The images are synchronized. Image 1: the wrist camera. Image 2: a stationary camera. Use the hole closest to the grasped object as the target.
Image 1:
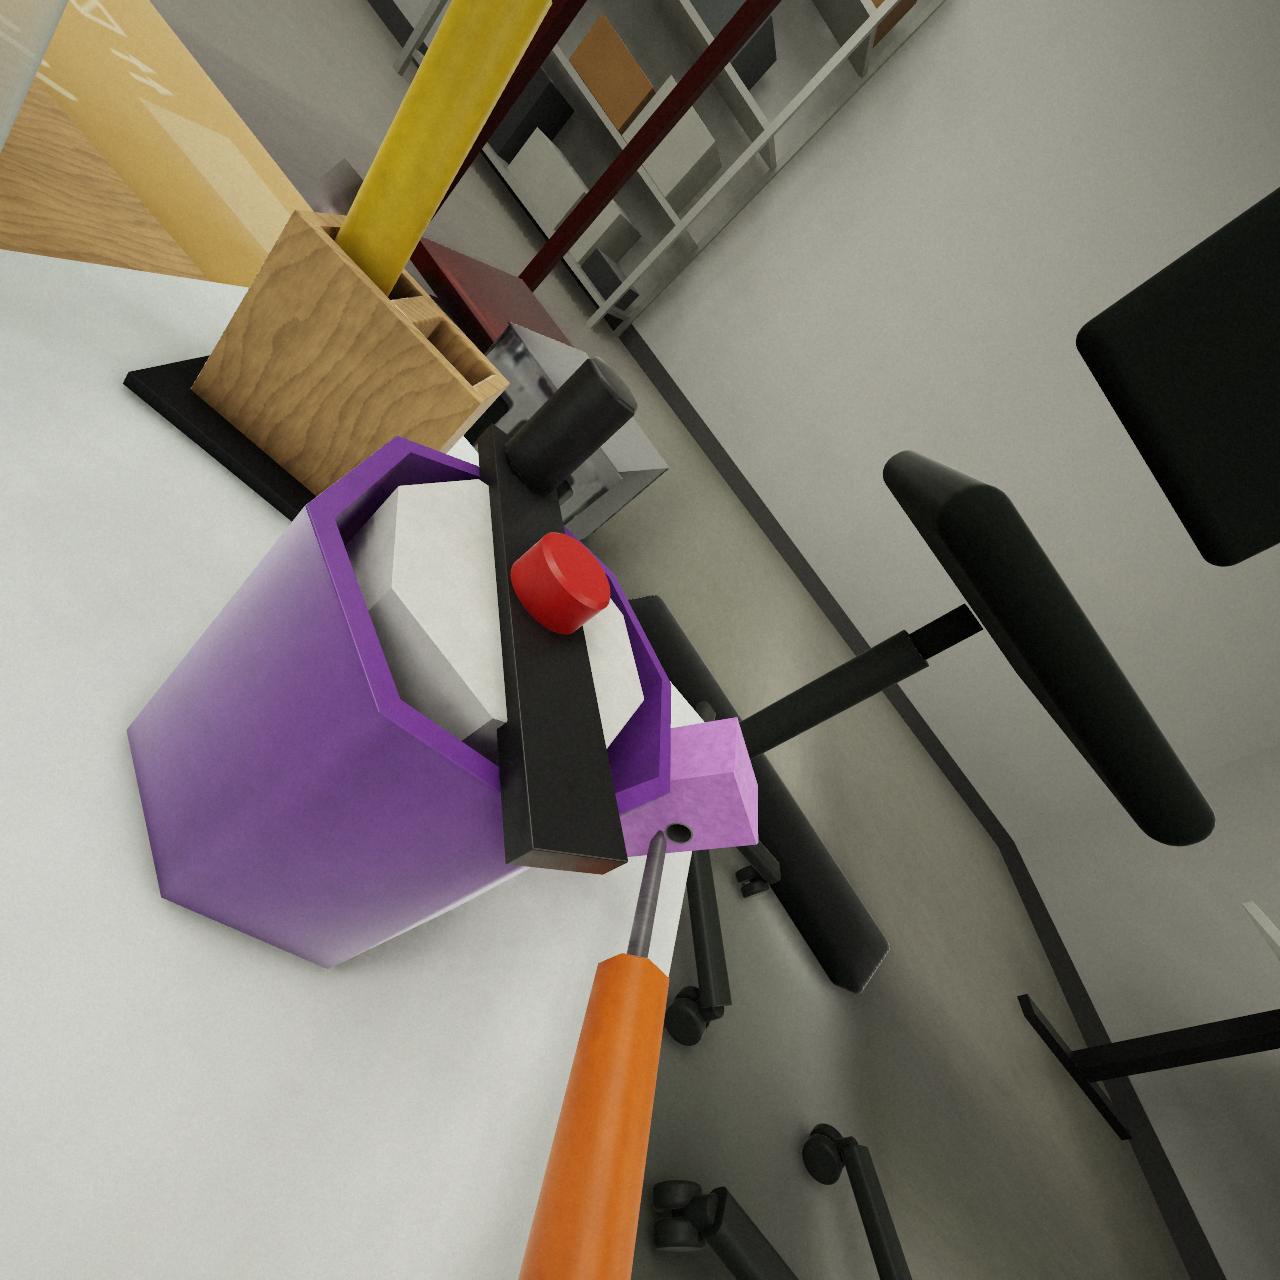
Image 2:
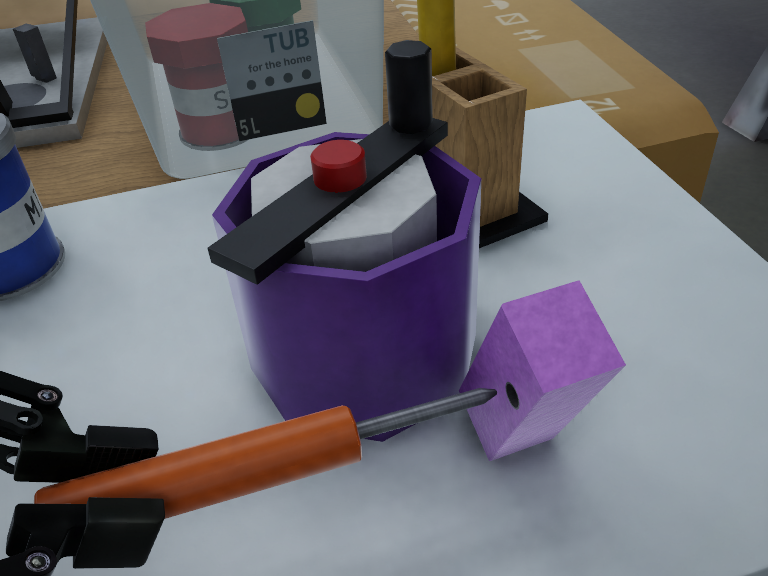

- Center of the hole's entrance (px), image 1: (678, 833)
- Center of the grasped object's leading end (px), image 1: (660, 832)
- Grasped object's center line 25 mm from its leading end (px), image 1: (647, 902)
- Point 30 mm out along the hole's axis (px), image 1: (664, 922)
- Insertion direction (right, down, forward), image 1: [0.18, -0.46, 0.87]
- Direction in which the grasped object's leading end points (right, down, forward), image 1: [0.17, -0.42, 0.89]
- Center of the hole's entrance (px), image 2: (512, 395)
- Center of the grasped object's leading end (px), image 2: (496, 391)
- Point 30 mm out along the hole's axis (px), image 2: (418, 427)
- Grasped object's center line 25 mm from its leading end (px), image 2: (419, 413)
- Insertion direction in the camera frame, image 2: [0.93, -0.27, 0.23]
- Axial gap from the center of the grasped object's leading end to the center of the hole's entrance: 2.5 mm
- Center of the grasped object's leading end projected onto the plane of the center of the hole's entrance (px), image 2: (503, 389)
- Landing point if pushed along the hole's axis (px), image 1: (661, 825)

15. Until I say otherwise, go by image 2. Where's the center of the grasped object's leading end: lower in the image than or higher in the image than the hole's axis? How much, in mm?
2.6 mm higher

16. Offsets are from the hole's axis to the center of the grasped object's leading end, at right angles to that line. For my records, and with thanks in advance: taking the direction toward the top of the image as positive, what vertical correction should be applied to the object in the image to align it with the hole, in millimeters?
-2.6 mm

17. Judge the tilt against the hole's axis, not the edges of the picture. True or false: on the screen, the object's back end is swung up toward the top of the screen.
True

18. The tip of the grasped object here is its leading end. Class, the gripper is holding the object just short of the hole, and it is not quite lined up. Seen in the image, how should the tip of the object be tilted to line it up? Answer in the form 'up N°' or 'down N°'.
up 2.6°

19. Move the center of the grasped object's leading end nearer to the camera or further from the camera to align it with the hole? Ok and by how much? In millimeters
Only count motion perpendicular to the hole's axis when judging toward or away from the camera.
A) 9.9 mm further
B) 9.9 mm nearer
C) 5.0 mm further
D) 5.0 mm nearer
D

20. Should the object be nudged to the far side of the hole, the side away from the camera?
No

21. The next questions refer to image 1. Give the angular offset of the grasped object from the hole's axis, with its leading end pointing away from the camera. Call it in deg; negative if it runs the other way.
+2.6

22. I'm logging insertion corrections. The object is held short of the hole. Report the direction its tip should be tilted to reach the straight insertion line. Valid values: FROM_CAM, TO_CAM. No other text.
TO_CAM

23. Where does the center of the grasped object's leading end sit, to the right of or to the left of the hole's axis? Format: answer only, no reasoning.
Left
